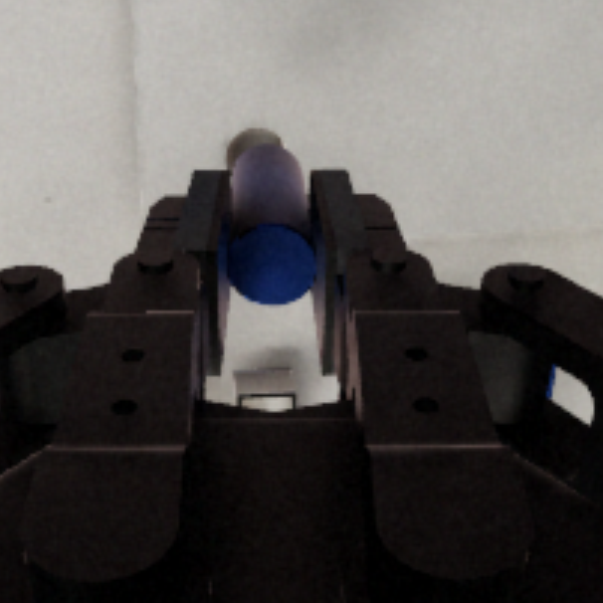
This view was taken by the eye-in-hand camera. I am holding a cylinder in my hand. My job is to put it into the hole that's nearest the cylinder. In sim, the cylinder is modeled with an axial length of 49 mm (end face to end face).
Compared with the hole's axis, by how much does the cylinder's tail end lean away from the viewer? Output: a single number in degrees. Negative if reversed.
-2

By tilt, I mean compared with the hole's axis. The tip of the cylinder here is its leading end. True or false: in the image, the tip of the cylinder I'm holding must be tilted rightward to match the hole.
False

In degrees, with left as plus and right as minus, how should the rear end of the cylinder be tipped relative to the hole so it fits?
-4°

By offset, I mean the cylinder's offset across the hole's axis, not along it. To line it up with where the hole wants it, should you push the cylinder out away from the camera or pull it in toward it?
Push out

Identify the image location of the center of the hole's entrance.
[256, 159]

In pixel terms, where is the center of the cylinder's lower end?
[267, 176]

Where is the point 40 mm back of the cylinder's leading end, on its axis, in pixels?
[272, 245]

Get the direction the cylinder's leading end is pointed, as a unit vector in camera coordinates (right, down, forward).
[0.04, -0.31, 0.95]

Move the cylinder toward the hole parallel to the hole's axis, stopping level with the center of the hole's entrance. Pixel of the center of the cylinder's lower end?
[255, 136]

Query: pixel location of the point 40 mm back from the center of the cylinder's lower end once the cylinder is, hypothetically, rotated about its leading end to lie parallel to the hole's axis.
[289, 249]
